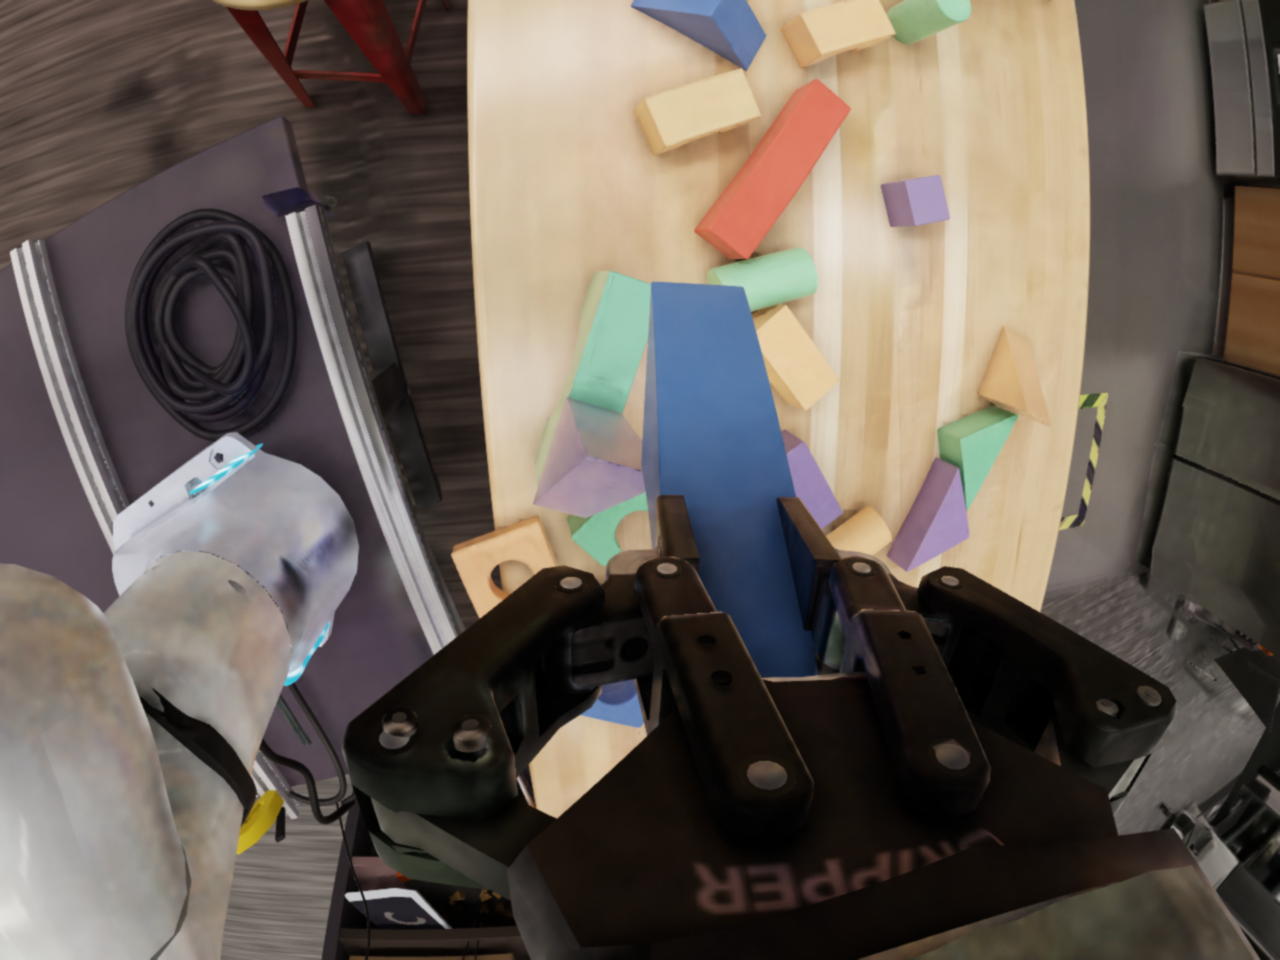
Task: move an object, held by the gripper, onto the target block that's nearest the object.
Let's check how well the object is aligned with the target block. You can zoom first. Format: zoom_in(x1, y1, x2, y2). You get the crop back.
zoom_in(530, 200, 1130, 800)
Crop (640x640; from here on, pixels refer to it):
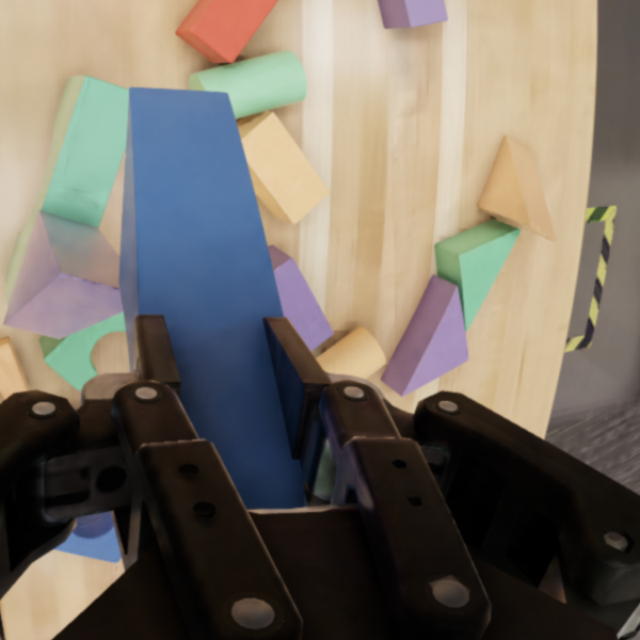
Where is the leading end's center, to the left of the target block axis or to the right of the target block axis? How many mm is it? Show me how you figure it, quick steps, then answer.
Leading end at (171, 189), target block at (92, 152)
Gap along the axis ≈ 155.3 mm
Pushed straight on, it lands at (100, 148)
Its miss has a component of 7.8 px to the right
Scale that way ≈ 1.68 px/mm
Offset = 7.8 / 1.68 = 4.6 mm
Final answer: 4.6 mm right
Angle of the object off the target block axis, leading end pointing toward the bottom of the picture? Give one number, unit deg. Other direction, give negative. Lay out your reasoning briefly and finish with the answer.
Leading end at (171, 189)
50 mm back along its center line: (190, 222)
If it were straight, that would be at (215, 214)
The difference has a component of 7.9 px toward the bottom of the picture
At about 3.2 px/mm, that's 7.9 / 3.2 = 2.5 mm
Its rear end leans asin(2.5 / 50) = 3° that way, so its leading end points toward the top of the picture
Final answer: -3
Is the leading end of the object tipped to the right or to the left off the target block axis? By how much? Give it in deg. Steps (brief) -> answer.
Leading end at (171, 189)
50 mm back along its center line: (190, 222)
If it were straight, that would be at (215, 214)
The difference has a component of 24.1 px to the left
At about 3.1 px/mm, that's 24.1 / 3.1 = 7.8 mm
Its rear end leans asin(7.8 / 50) = 9° that way, so its leading end points to the right
Final answer: 9 deg right
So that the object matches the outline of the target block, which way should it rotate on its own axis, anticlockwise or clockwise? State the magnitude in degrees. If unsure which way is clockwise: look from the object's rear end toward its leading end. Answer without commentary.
16 deg clockwise
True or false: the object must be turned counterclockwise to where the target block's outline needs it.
False
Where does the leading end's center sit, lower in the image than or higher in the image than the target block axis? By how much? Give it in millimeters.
2.3 mm higher
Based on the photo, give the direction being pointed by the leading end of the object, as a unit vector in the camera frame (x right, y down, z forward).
[-0.04, -0.36, 0.93]
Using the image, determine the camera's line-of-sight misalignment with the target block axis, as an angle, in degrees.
11
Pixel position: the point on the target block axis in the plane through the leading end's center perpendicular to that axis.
(159, 195)
